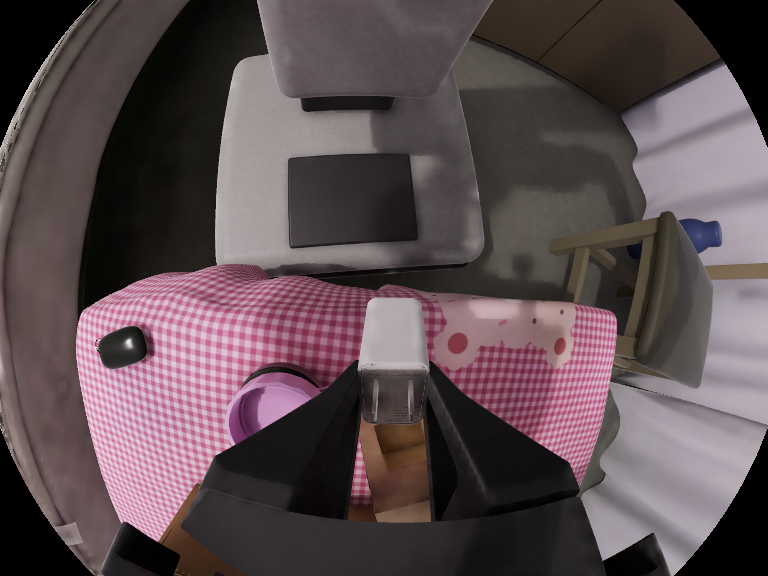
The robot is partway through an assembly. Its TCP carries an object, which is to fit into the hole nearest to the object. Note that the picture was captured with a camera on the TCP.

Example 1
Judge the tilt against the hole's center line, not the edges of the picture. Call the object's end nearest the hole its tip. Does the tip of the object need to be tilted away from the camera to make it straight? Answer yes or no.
no

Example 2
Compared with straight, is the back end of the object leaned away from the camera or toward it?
Toward the camera

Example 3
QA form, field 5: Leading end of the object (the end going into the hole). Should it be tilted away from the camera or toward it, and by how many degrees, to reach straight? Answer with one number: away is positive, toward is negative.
-29°

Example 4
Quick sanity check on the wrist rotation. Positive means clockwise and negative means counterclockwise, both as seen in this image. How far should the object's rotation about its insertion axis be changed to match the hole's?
-15°

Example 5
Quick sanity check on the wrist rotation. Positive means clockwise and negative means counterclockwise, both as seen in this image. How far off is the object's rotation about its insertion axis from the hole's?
15°

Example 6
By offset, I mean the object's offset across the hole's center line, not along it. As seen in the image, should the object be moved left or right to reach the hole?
Right

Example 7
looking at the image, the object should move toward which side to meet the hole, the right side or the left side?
the right side

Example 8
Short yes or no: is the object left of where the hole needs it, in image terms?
Yes

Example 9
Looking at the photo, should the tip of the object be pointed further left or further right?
It should be pointed further right.

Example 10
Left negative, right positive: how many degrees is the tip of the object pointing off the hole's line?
-8°

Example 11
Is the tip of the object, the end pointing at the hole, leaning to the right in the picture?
No
